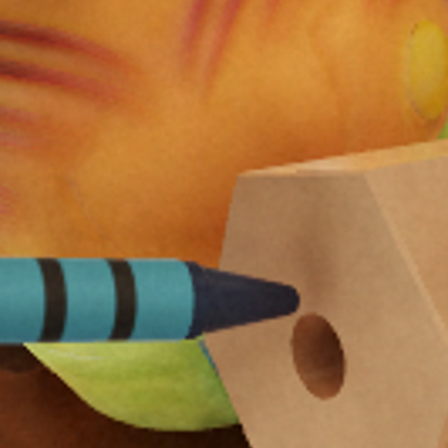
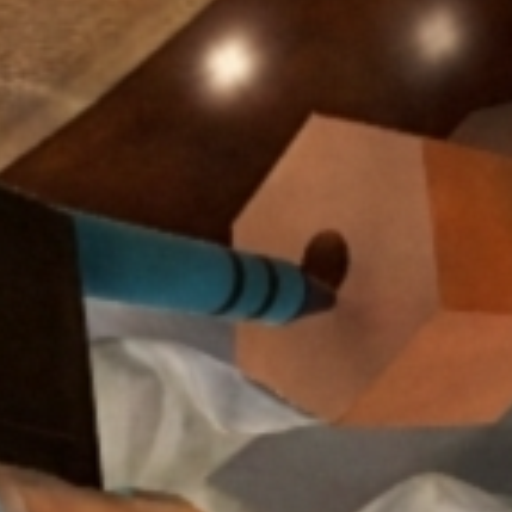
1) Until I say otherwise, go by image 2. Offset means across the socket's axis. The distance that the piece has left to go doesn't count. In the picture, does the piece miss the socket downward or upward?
It misses downward in the picture.

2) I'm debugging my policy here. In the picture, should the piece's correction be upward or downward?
Upward

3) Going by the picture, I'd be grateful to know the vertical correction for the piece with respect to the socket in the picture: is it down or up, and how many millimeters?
Up, 4.5 mm

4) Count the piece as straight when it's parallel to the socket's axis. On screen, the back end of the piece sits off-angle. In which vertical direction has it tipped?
Up

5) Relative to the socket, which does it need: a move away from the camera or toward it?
away

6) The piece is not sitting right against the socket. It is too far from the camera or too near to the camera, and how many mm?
Too near to the camera, by 4.3 mm.

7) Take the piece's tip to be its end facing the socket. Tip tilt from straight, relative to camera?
15° away from the camera.

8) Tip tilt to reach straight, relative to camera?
15° toward the camera.

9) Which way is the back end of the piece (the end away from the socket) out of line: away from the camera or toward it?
Toward it
